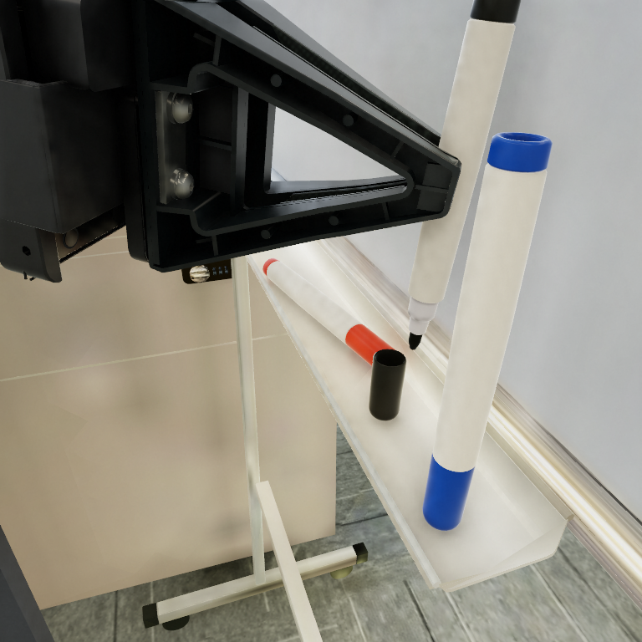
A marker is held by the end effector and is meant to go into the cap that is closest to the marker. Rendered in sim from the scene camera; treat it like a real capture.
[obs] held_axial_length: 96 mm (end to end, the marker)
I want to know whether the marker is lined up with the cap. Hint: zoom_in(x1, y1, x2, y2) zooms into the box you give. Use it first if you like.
zoom_in(350, 260, 470, 380)
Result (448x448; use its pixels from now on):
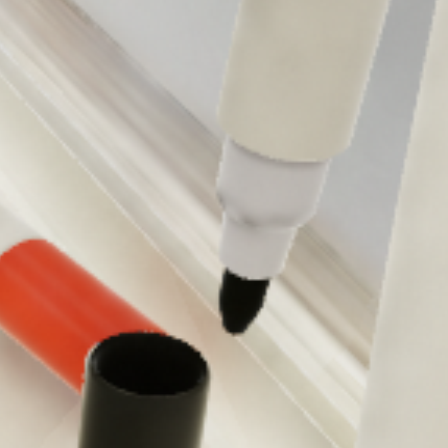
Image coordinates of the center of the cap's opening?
[148, 364]
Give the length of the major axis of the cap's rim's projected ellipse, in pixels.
106 px
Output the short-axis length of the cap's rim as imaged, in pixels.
59 px
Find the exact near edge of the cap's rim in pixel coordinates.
[144, 394]
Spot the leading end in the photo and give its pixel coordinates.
[233, 332]
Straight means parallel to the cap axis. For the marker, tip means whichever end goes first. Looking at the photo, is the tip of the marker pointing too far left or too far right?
It's pointing too far left.
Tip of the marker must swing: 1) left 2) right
2
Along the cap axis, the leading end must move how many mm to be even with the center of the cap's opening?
2.6 mm
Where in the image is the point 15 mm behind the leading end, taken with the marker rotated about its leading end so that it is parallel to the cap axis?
[250, 179]
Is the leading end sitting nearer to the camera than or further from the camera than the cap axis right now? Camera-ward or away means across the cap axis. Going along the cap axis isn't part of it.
further
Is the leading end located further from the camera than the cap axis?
yes
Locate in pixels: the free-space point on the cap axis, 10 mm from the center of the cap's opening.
[157, 265]
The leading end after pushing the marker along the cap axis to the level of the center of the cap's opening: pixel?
[230, 357]
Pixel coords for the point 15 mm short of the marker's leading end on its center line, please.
[269, 183]
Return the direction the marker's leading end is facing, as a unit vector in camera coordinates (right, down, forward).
[-0.10, 0.84, 0.54]
